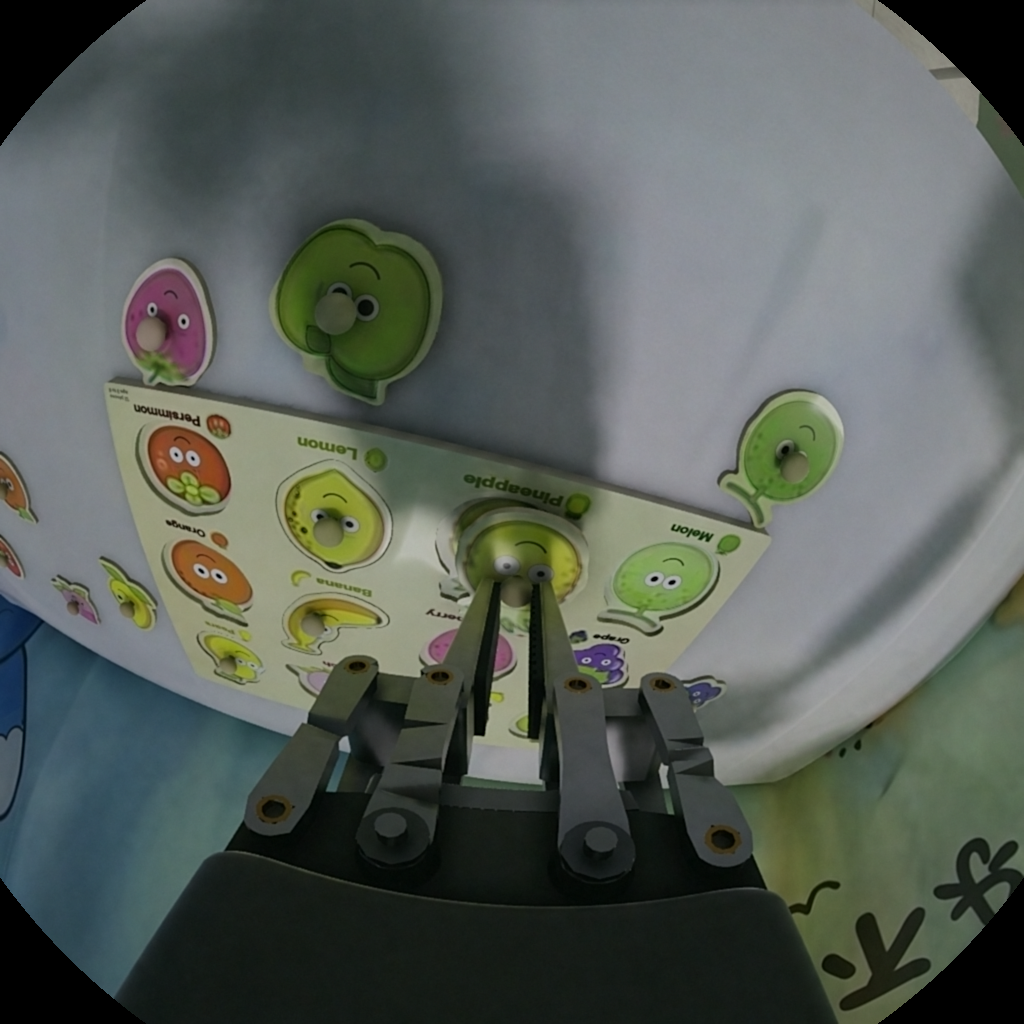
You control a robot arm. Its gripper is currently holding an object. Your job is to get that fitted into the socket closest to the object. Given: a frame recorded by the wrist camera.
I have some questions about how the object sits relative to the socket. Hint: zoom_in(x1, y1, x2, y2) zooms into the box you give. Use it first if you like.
zoom_in(370, 400, 700, 730)
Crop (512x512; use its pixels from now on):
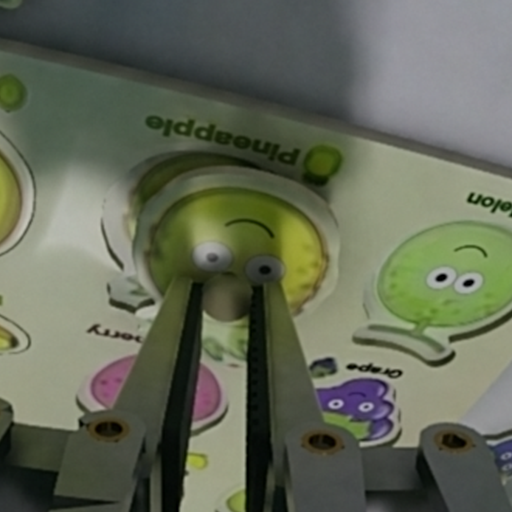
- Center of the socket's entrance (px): (194, 252)
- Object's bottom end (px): (230, 274)
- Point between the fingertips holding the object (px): (225, 324)
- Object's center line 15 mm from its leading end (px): (227, 317)
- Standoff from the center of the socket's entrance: 0.010 m
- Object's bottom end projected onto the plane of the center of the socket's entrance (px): (230, 247)
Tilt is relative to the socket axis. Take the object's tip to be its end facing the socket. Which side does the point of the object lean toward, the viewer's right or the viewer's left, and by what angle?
The viewer's right, 4°
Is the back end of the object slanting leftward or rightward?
It slants leftward.
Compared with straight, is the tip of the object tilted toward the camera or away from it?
The tip is tilted 3° away from the camera.
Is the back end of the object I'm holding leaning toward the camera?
Yes.
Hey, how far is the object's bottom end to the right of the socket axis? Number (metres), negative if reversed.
0.009
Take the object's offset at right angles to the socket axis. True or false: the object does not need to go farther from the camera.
False
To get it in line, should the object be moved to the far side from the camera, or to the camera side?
To the far side from the camera, 2 mm.
